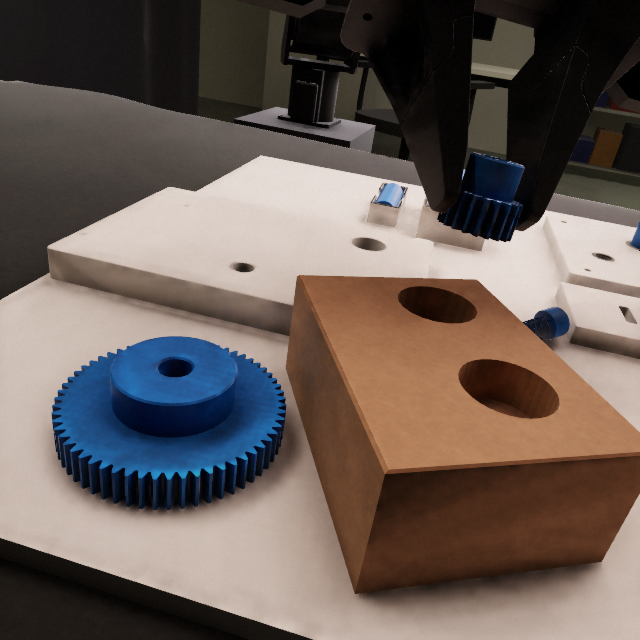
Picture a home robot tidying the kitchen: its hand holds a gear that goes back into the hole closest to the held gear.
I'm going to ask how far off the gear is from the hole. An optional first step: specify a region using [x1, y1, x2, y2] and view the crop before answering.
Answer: [310, 90, 600, 380]
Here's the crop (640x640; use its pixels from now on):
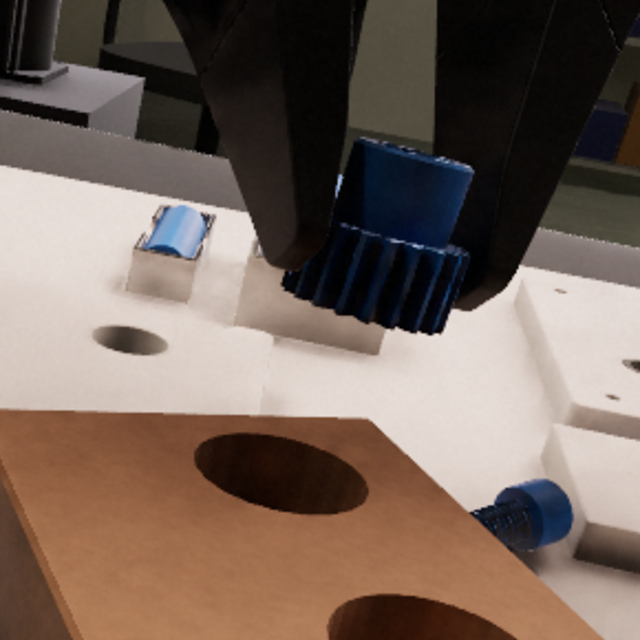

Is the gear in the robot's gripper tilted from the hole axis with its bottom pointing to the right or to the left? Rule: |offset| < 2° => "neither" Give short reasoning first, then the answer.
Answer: Bottom at x=361, y=307
20 mm back along its center line: x=413, y=156
If it were straight, that would be at x=403, y=156
The difference has a component of 10.9 px to the right
At about 8.16 px/mm, that's 10.9 / 8.16 = 1.3 mm
Its upper end leans asin(1.3 / 20) = 4° that way, so its bottom points to the left
Answer: Left

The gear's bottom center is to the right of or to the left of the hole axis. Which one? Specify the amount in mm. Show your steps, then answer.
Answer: Bottom at x=361, y=307, hole at x=280, y=471
Gap along the axis ≈ 23.9 mm
Pushed straight in, it lands at x=317, y=467
Its miss has a component of 34.2 px to the right
Scale that way ≈ 7.26 px/mm
Offset = 34.2 / 7.26 = 4.7 mm
Answer: Right, 4.7 mm

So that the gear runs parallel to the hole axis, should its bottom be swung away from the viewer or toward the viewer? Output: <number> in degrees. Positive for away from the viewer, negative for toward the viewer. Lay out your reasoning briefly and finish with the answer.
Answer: If it were straight, the gear would be seen about 74° from end-on
It's seen about 81° from end-on
Its upper end leans 81 - 74 = 7° away from the viewer, so its bottom points toward the viewer
Answer: 7

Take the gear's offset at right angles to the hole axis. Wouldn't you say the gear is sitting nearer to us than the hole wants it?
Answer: No

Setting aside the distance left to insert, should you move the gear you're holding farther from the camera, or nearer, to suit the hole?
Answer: Nearer

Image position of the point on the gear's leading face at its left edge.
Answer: x=280, y=284

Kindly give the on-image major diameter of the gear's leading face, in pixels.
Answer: 169 px

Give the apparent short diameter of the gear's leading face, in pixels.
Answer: 27 px

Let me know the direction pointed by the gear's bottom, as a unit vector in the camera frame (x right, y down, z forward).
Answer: [-0.23, 0.90, 0.37]
